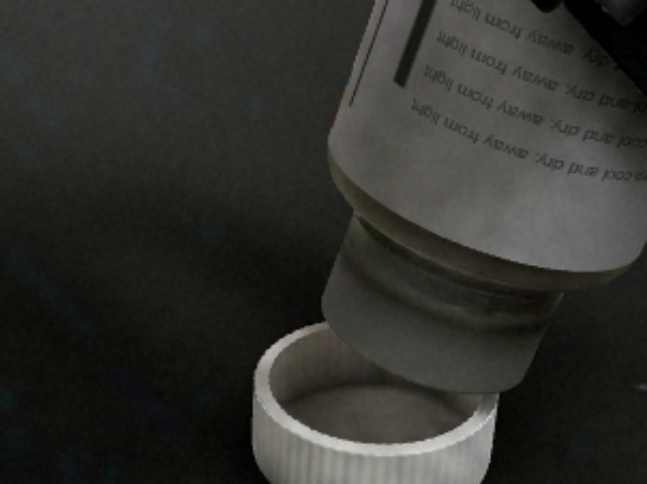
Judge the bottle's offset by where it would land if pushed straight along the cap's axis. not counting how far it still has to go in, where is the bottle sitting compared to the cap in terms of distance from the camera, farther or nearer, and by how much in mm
farther, 4.0 mm
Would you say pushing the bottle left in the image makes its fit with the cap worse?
No
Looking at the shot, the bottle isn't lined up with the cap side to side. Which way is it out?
Right
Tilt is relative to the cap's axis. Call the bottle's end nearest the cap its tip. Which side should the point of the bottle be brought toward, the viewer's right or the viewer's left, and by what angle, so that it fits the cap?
The viewer's right, 15.3°
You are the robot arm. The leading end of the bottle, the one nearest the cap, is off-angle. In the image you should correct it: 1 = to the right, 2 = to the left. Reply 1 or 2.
1
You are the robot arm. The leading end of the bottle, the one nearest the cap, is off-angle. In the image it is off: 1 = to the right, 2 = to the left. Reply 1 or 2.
2
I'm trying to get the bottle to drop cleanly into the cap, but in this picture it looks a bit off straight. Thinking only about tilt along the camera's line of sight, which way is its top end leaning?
Away from the camera
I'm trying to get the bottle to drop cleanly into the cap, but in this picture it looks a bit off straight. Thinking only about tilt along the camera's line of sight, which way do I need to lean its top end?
Toward the camera
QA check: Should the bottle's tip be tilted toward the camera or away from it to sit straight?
The tip should be tilted 5.0° away from the camera.
